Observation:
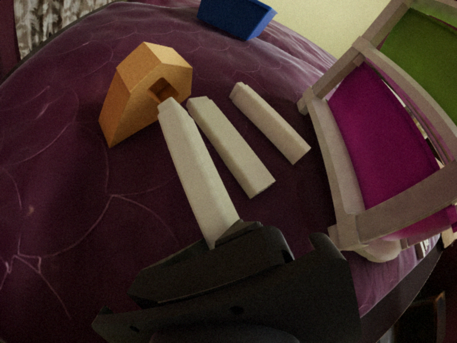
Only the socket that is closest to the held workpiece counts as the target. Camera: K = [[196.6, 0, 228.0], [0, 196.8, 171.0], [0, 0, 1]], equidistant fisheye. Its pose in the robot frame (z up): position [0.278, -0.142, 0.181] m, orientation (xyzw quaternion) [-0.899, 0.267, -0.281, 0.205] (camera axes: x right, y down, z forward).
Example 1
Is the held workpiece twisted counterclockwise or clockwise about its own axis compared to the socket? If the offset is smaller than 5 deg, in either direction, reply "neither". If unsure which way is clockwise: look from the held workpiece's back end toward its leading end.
neither

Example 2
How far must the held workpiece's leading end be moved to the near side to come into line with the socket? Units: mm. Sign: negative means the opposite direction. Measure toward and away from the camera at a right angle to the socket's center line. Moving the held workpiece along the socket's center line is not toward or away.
-0.7

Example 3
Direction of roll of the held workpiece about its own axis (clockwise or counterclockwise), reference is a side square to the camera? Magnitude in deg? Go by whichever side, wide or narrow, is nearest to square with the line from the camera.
Counterclockwise, 17.6 deg

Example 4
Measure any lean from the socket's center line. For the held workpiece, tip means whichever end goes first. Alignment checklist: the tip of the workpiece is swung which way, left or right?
right

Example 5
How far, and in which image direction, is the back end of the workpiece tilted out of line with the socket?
11.0° to the left

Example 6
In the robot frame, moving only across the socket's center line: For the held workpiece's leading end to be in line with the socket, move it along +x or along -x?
+x

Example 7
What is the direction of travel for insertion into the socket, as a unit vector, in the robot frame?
[0.00, 1.00, 0.00]

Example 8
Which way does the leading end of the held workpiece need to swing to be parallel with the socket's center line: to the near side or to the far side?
Near side

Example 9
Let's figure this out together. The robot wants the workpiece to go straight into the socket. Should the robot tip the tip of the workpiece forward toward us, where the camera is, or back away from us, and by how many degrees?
Forward toward us, 4.4 degrees.

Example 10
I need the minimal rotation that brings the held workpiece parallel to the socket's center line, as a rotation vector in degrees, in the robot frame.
[-3, 0, 11]
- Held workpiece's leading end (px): (173,109)
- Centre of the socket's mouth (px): (163,93)
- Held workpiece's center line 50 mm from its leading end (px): (191,153)
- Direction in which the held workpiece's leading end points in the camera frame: [-0.42, -0.86, 0.29]
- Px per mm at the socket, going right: 1.0
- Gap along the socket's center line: 25.4 mm
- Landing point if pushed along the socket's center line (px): (161,94)
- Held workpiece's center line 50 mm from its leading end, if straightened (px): (202,148)
